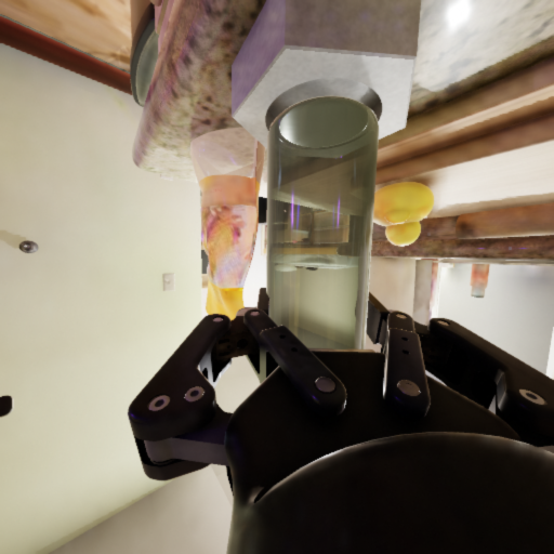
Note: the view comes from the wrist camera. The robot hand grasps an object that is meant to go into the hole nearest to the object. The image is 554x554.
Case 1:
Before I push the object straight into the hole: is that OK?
Yes. It's lined up and straight, so push it straight in.
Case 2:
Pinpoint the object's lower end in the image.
(320, 127)
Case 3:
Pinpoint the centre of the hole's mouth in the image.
(320, 122)
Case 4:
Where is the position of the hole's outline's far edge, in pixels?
(319, 149)
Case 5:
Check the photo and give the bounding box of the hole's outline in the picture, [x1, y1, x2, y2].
[265, 78, 382, 149]
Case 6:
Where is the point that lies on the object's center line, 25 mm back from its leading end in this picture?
(319, 168)
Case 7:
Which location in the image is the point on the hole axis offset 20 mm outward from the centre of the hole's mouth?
(319, 155)
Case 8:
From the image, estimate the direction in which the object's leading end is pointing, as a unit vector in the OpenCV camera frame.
[0.01, -0.99, -0.12]
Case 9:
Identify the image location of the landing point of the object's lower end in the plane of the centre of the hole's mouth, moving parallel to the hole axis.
(321, 122)
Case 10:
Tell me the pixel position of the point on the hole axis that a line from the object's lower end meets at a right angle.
(320, 127)
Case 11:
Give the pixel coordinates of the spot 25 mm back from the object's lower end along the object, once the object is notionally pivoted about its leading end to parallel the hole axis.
(319, 168)
